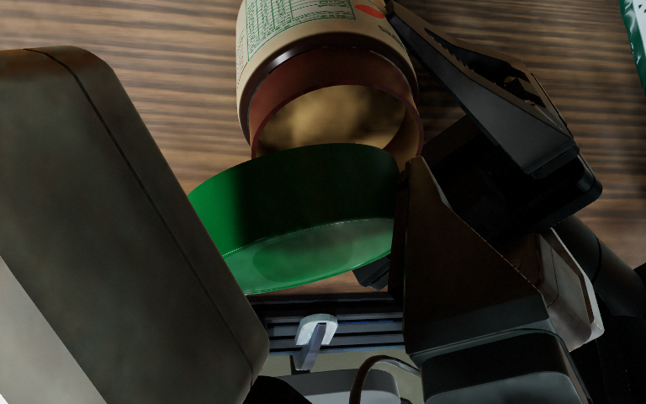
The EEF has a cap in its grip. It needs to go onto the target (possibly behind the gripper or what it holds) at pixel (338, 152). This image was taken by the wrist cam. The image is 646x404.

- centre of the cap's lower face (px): [290, 197]
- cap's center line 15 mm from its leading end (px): [302, 243]
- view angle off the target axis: 44°
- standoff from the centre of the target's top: 22.1 mm
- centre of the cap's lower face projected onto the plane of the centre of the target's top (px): [284, 148]
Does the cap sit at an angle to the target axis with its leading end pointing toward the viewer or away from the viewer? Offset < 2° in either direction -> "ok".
toward
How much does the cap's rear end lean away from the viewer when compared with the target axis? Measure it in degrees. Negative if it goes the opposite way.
22
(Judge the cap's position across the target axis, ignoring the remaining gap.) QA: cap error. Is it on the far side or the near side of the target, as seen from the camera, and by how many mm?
Near side, 6.0 mm
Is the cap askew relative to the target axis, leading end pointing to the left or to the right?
left
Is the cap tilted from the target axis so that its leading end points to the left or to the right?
left
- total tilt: 23°
